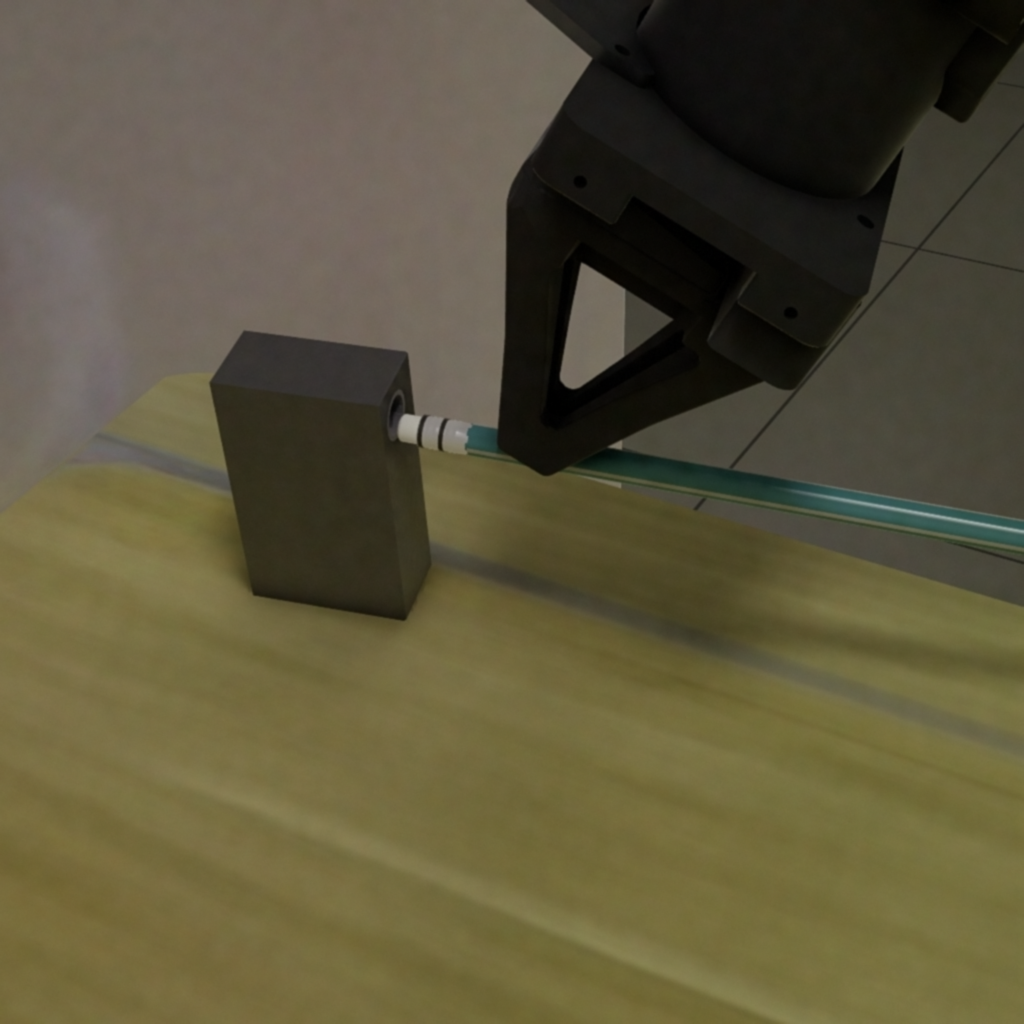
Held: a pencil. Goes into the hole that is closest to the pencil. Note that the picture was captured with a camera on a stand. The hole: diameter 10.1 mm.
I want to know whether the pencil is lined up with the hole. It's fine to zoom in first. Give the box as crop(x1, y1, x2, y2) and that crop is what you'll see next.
crop(340, 340, 510, 510)
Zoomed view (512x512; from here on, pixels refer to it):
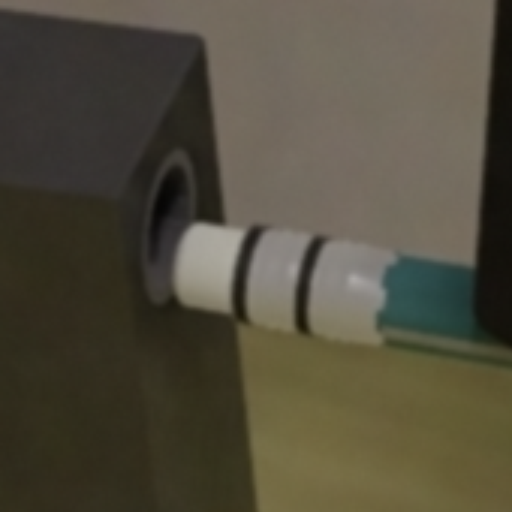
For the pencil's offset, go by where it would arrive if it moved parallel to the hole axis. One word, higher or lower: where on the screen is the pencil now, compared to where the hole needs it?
lower
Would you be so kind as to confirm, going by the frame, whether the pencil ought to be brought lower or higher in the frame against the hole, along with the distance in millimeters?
Higher, 3 mm
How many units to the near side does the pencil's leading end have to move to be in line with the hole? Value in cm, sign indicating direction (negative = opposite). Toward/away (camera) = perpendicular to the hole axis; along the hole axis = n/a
-0.4
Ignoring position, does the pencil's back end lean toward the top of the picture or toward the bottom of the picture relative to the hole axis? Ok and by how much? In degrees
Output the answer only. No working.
2° down
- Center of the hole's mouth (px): (169, 227)
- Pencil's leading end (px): (184, 262)
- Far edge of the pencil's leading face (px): (195, 264)
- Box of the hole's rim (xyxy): [148, 163, 190, 290]
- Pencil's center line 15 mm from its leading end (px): (365, 294)
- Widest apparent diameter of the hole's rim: 127 px
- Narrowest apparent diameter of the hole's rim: 39 px
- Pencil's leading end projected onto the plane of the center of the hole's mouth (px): (148, 257)
